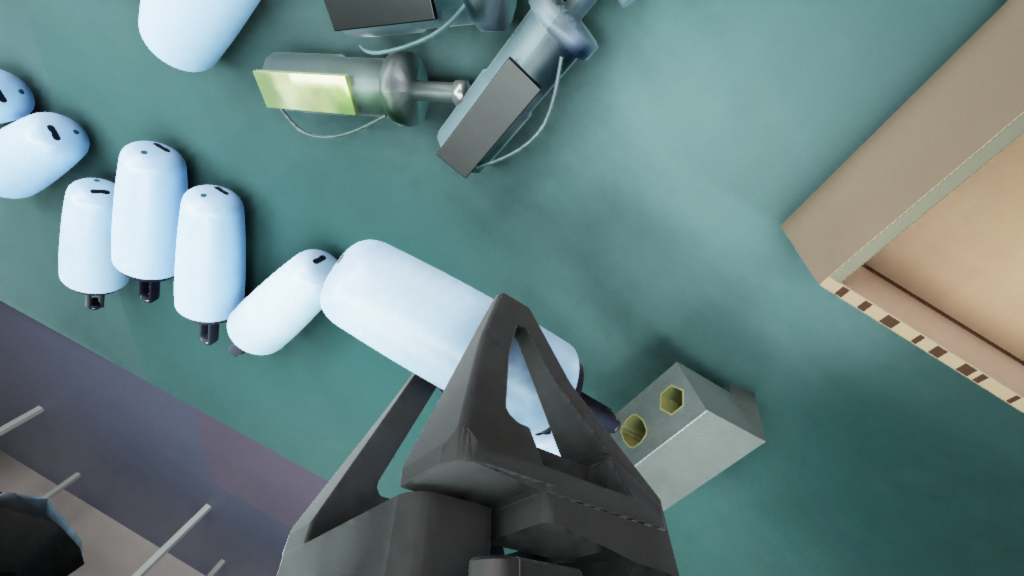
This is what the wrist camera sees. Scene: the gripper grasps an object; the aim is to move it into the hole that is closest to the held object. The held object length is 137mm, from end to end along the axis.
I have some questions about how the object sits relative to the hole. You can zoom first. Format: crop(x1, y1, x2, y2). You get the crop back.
crop(580, 390, 680, 490)
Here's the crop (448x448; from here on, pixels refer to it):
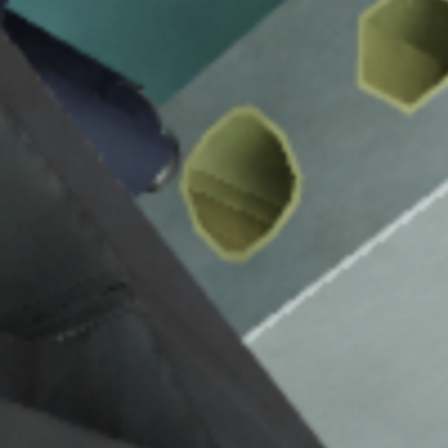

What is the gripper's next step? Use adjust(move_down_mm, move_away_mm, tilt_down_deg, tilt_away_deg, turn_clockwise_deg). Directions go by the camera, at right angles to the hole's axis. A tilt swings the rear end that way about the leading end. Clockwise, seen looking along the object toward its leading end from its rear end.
adjust(-1.6, 1.9, 4, 0, 0)

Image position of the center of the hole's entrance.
[239, 182]

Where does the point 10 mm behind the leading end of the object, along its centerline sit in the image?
[99, 129]

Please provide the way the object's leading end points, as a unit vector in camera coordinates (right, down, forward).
[0.77, 0.51, 0.39]

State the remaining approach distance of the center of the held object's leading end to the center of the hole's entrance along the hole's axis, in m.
0.0117 m

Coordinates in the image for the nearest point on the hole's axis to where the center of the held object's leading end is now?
[160, 146]

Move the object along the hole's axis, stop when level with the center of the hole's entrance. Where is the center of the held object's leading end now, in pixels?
[247, 203]
